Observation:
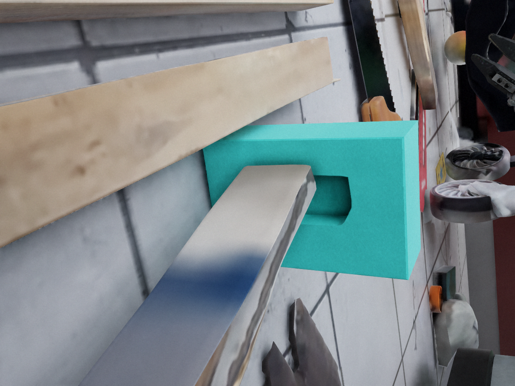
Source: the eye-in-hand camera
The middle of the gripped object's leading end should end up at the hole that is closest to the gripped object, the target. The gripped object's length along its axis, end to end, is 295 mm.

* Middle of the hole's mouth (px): x=311, y=200
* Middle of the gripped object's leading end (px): x=280, y=183
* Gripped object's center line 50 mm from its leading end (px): x=241, y=255
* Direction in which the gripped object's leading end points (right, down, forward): [0.33, -0.56, 0.76]
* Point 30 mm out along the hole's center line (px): x=286, y=224
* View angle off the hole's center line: 28°
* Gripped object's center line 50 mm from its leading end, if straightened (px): x=227, y=225
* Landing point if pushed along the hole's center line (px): x=283, y=181

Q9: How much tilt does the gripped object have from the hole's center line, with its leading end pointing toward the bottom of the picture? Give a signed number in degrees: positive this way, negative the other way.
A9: -15

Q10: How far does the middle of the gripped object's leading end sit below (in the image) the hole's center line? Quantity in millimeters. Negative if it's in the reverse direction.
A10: -6.9

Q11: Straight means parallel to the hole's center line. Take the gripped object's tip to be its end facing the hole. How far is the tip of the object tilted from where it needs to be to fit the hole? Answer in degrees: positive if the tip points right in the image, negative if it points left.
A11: -5°

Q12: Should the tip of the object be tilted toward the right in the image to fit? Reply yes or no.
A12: yes
